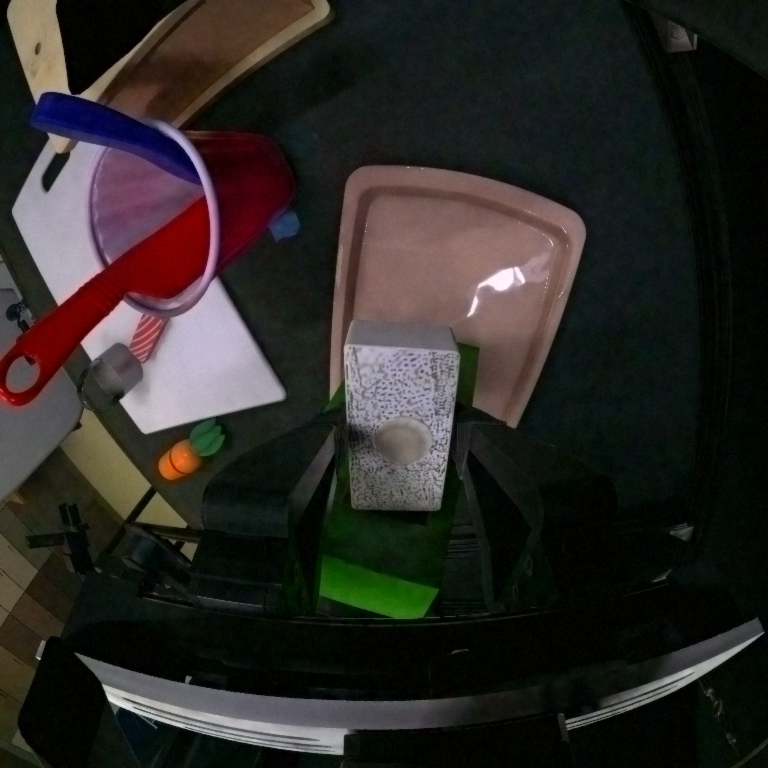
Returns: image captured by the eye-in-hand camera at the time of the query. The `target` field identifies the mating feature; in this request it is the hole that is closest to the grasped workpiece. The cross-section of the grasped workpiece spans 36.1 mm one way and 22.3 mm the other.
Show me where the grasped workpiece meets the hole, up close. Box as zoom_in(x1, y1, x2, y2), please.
zoom_in(300, 290, 600, 590)
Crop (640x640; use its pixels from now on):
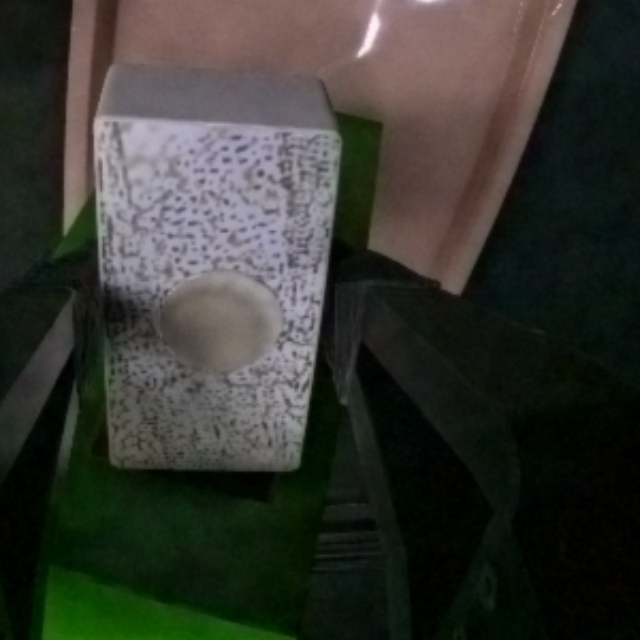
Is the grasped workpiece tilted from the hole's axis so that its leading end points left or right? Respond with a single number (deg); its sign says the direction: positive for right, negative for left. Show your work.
Leading end at (205, 431)
50 mm back along its center line: (213, 217)
If it were straight, that would be at (243, 242)
The difference has a component of 34.8 px left
At about 6.2 px/mm, that's 34.8 / 6.2 = 5.6 mm
Its back end leans asin(5.6 / 50) = 6° that way, so its leading end points right
=> 6
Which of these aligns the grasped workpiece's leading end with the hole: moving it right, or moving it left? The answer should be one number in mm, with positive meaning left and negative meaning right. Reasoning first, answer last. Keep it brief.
Leading end at (205, 431), hole at (194, 437)
Gap along the axis ≈ 2.9 mm
Pushed straight in, it lands at (203, 440)
Its miss has a component of 9.0 px right
Scale that way ≈ 4.95 px/mm
Offset = 9.0 / 4.95 = 1.8 mm
=> 1.8
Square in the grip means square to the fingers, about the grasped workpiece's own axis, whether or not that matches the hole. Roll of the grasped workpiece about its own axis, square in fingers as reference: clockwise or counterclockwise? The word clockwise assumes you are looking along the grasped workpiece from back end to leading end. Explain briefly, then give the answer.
Across its leading end, its midline runs from (115, 429) to (294, 432)
Square in the fingers, that would run from (114, 431) to (294, 430)
So it's rolled about 2° clockwise
=> Clockwise
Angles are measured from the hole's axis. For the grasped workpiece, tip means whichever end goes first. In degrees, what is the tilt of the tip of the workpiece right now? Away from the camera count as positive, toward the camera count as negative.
-7°
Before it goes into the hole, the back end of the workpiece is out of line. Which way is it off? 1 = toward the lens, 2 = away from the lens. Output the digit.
2
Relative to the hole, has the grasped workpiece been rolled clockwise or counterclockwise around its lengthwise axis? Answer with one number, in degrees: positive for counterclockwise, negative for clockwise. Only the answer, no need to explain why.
13
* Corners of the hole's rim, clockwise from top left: (124, 372), (293, 417), (272, 507), (88, 456)
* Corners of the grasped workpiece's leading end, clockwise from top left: (119, 392), (290, 395), (299, 472), (110, 468)
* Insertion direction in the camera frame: [-0.10, 0.79, 0.61]
